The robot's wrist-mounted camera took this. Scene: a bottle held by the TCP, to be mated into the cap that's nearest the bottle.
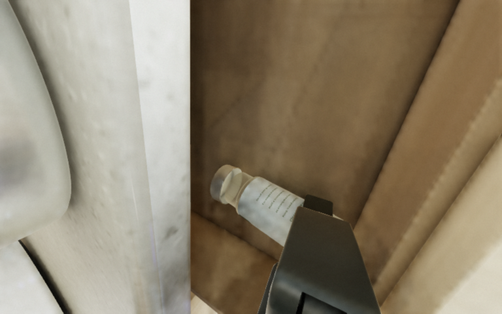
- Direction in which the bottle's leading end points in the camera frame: [-0.77, -0.35, 0.53]
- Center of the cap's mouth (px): (231, 185)

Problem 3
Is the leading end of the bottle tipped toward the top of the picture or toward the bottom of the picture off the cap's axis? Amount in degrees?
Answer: 7° up

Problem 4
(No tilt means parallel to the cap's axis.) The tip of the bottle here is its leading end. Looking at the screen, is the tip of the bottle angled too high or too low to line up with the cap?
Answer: Too high
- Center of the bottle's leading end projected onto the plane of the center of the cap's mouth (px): (234, 186)
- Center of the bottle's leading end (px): (237, 187)
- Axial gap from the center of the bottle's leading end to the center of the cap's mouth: 4 mm

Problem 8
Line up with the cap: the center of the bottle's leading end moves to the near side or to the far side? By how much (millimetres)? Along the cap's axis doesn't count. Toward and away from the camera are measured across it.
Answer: Can't tell exactly from this view: somewhere between 12 mm to the near side and 1 mm to the near side. A closer look or another angle would help.
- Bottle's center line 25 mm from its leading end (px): (255, 198)
